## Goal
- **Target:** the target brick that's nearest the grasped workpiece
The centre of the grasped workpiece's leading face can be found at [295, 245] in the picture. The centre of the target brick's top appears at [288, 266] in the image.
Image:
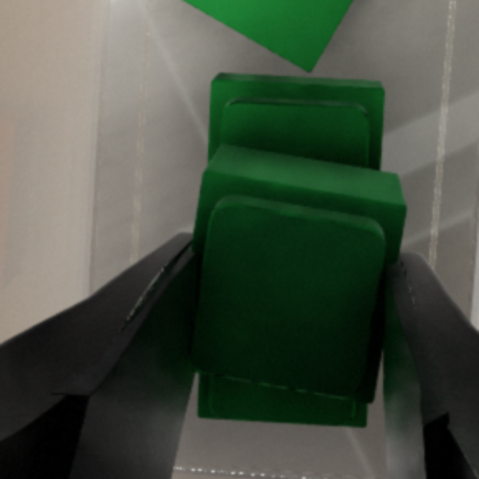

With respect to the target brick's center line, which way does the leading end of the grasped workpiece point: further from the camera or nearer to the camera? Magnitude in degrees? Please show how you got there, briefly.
If it were straight, the grasped workpiece would be seen about 20° from end-on
It's seen about 20° from end-on
Its rear end leans 20 - 20 = 0°
Answer: 0°
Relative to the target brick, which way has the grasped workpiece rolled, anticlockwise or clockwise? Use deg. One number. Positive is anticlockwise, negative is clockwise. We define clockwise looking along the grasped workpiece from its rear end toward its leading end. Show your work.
Across its leading end, its midline runs from [206, 230] to [384, 261]
Matched to the target brick, that would run from [205, 240] to [385, 251]
So it's rolled about 7° clockwise
Answer: -7
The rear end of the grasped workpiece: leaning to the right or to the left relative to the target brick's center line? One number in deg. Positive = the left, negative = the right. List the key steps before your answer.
Leading end at [295, 245]
20 mm back along its center line: [287, 291]
If it were straight, that would be at [290, 291]
The difference has a component of 2.7 px to the left
At about 6.53 px/mm, that's 2.7 / 6.53 = 0.4 mm
Its rear end leans asin(0.4 / 20) = 1° that way, so its leading end points to the right
Answer: +1
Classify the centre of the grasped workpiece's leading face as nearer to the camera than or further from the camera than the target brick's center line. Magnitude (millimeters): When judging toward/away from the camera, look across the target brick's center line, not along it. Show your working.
Leading end at [295, 245], target brick at [288, 266]
Gap along the axis ≈ 1.3 mm
Pushed straight on, it lands at [295, 243]
Its miss has a component of 23.2 px nearer to the camera
Scale that way ≈ 5.49 px/mm
Offset = 23.2 / 5.49 = 4.2 mm
Answer: nearer, 4.2 mm
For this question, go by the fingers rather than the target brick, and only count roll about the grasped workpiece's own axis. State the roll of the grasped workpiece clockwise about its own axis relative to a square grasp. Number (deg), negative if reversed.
+7
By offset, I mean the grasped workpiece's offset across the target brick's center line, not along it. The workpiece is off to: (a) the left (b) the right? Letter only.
b
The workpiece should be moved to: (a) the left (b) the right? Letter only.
a
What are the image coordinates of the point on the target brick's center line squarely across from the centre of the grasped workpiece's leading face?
[288, 268]
